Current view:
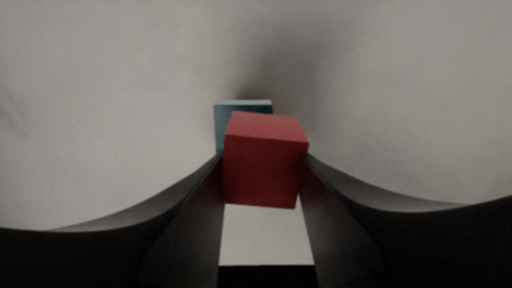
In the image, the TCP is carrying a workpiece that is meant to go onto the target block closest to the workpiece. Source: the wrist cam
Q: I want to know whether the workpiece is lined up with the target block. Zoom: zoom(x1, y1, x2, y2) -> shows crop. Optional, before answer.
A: zoom(170, 30, 340, 200)
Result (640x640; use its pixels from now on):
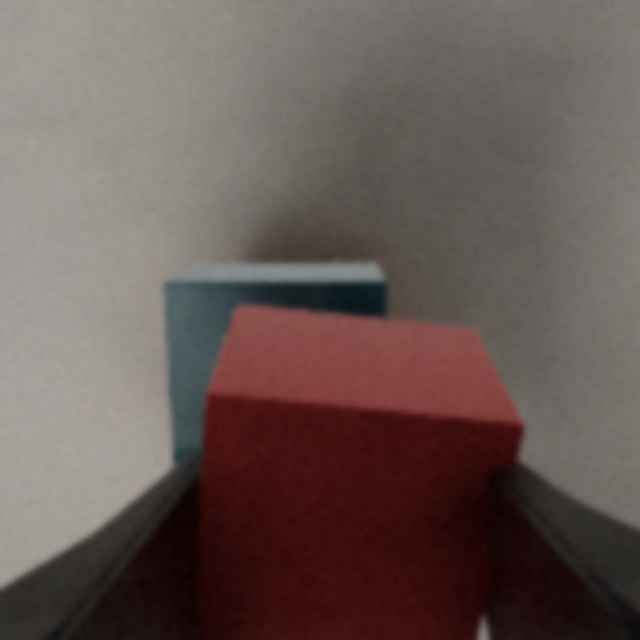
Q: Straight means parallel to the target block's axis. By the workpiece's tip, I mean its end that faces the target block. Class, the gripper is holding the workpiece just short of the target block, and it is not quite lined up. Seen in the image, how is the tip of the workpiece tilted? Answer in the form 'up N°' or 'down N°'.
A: up 9°
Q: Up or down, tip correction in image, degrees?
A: Down 9°
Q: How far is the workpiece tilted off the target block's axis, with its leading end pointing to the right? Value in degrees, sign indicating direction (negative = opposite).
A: 0
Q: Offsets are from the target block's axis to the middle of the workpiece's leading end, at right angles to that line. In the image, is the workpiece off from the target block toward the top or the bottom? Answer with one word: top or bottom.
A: bottom
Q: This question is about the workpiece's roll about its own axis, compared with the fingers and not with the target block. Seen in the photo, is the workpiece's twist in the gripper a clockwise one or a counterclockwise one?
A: It's a clockwise twist.
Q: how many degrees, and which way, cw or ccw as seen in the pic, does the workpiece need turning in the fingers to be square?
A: 10° ccw
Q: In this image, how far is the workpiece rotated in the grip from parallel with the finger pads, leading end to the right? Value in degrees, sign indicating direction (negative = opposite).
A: 0
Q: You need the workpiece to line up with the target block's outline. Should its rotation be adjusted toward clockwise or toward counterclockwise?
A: It should be adjusted toward counterclockwise.
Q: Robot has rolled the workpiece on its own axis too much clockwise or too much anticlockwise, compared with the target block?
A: clockwise
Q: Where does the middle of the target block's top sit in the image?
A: (277, 390)
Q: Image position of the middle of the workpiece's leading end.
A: (342, 424)
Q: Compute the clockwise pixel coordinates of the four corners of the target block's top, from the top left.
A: (162, 280), (388, 279), (385, 493), (174, 493)
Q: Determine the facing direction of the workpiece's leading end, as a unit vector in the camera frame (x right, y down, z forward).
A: [0.00, -0.41, 0.91]
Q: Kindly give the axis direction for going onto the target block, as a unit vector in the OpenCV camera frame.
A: [0.01, -0.27, 0.96]
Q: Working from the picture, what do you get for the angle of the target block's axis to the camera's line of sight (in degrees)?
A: 13
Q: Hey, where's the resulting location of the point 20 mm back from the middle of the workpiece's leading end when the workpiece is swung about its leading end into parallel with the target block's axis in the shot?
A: (344, 459)
